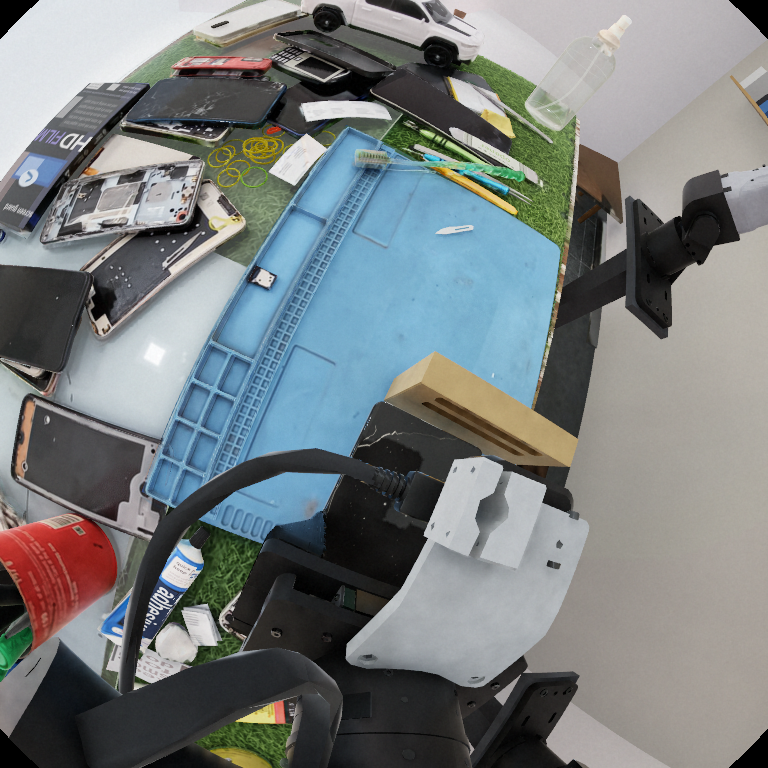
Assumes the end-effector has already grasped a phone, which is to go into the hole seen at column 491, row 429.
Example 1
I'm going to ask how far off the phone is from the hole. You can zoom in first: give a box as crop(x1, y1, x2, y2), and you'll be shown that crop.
crop(270, 310, 650, 690)
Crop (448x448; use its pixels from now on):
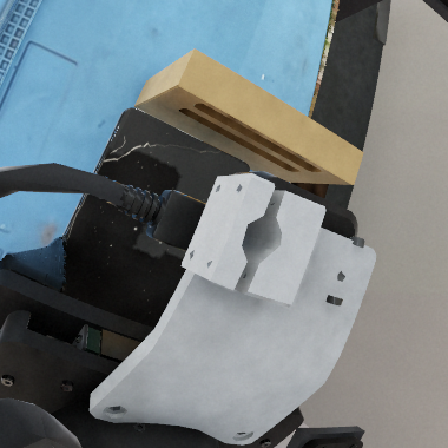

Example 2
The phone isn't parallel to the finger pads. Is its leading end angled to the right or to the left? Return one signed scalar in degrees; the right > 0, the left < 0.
0

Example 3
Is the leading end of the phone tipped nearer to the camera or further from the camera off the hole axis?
Nearer

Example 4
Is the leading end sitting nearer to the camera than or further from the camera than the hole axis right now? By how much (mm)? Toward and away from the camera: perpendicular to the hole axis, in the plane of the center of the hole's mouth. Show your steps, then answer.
Leading end at (191, 136), hole at (261, 140)
Gap along the axis ≈ 10.1 mm
Pushed straight in, it lands at (199, 118)
Its miss has a component of 3.4 px further from the camera
Scale that way ≈ 0.52 px/mm
Offset = 3.4 / 0.52 = 6.5 mm
Answer: Further, 6.5 mm

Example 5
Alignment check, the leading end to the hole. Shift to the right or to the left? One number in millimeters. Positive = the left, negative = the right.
-33.5

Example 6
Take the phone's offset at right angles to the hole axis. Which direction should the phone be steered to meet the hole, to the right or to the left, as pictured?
It should be steered to the right.

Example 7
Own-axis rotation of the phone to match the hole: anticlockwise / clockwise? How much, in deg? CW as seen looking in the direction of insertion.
Clockwise, 2°
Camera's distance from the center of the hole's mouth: 21.1 cm
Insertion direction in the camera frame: [0.43, -0.87, 0.26]
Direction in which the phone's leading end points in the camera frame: [0.43, -0.89, 0.18]
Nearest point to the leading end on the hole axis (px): (254, 159)
